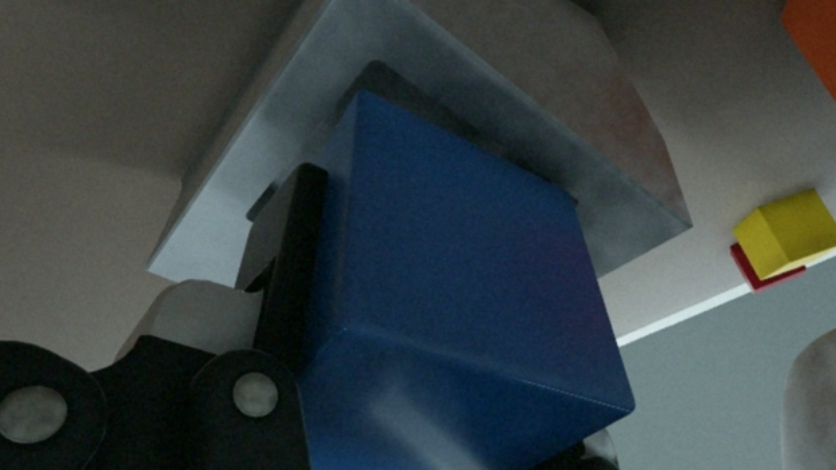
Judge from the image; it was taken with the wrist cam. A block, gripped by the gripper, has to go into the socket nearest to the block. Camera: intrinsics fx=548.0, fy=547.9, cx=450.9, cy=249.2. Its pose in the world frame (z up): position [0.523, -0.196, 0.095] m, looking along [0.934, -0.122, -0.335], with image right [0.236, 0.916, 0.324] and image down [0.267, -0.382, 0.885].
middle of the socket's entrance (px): (408, 210)
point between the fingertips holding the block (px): (416, 241)
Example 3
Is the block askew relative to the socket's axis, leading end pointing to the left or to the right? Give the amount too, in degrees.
left, 4.8 degrees
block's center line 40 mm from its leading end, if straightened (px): (395, 397)
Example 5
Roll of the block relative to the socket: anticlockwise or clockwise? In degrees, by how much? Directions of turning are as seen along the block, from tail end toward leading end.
anticlockwise, 6.4 degrees
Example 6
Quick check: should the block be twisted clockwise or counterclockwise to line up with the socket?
clockwise
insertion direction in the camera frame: [0.02, -0.78, 0.63]
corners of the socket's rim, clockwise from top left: (373, 56), (582, 202), (428, 304), (242, 217)
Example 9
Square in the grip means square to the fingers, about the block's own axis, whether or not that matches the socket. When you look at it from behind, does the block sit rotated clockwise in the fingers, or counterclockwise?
counterclockwise
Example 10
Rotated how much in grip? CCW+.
+6.0°
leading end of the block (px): (411, 222)
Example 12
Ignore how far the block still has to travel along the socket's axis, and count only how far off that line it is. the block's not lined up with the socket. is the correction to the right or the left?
to the left
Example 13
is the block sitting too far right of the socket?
yes
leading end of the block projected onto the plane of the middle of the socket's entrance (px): (413, 210)
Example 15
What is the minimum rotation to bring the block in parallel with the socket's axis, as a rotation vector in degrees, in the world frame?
[5, 1, 3]
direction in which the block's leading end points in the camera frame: [-0.07, -0.74, 0.66]
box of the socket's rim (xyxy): [242, 56, 582, 304]
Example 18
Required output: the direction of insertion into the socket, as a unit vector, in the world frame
[0.39, 0.24, -0.89]
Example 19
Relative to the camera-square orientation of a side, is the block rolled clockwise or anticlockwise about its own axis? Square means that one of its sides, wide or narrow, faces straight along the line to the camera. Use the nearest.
clockwise
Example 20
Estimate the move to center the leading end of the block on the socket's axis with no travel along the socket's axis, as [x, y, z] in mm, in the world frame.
[-0.3, -1.0, -0.4]
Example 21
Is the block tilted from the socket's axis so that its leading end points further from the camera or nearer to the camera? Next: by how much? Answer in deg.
further, 3.4 degrees
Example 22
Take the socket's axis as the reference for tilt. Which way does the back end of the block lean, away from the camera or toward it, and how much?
Toward the camera, 3.4 degrees.
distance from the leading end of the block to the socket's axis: 1.1 mm
